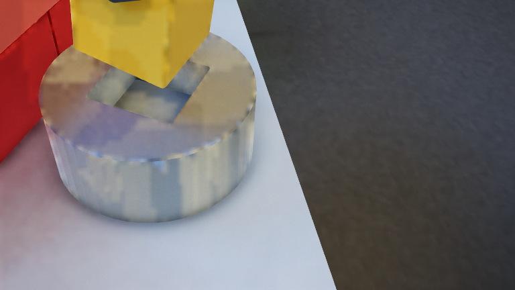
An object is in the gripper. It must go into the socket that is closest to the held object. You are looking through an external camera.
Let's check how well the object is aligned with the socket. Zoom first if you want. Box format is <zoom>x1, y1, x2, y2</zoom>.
<zoom>30, 0, 280, 250</zoom>
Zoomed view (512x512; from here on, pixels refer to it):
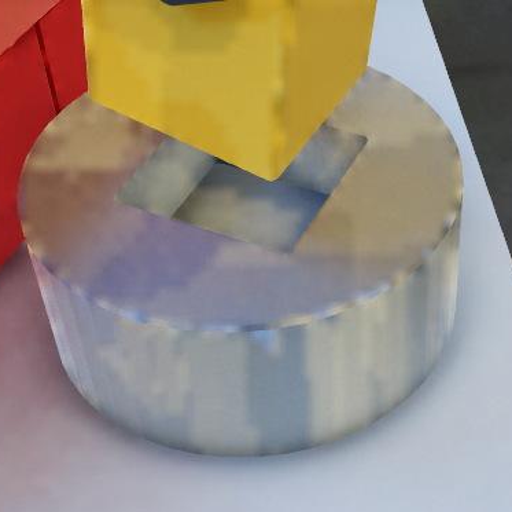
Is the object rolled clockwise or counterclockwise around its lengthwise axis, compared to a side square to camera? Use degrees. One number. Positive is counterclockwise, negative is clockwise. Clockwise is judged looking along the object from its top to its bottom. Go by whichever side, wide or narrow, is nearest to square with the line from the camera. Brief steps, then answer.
Across its bottom, its midline runs from [145, 42] to [324, 122]
Square to the camera, that would run from [128, 73] to [335, 90]
So it's rolled about 28° clockwise
So: -28
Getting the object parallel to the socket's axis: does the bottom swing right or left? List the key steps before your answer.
Bottom at [233, 82]
10 mm back along its center line: [236, 30]
If it were straight, that would be at [227, 25]
The difference has a component of 8.1 px right
At about 6.98 px/mm, that's 8.1 / 6.98 = 1.2 mm
Its top leans asin(1.2 / 10) = 7° that way, so its bottom points left
So: right
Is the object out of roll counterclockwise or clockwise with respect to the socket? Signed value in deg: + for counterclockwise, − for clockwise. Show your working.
Across its bottom, its midline runs from [145, 42] to [324, 122]
Matched to the socket, that would run from [143, 44] to [326, 120]
So it's rolled about 2° clockwise
So: -2
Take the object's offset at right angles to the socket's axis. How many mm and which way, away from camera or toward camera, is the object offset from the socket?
4.4 mm toward the camera.
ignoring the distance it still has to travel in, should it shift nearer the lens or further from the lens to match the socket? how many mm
further from the lens, 4.4 mm
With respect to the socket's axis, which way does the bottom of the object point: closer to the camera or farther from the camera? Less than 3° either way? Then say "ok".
farther
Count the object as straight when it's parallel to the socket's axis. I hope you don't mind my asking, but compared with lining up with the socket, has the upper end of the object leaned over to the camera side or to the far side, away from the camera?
Camera side
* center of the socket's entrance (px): [245, 167]
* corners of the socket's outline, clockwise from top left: [207, 92], [370, 137], [288, 254], [110, 200]
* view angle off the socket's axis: 50°
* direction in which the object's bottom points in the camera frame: [-0.19, 0.62, 0.76]
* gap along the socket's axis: 20.4 mm
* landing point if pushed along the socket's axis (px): [245, 184]
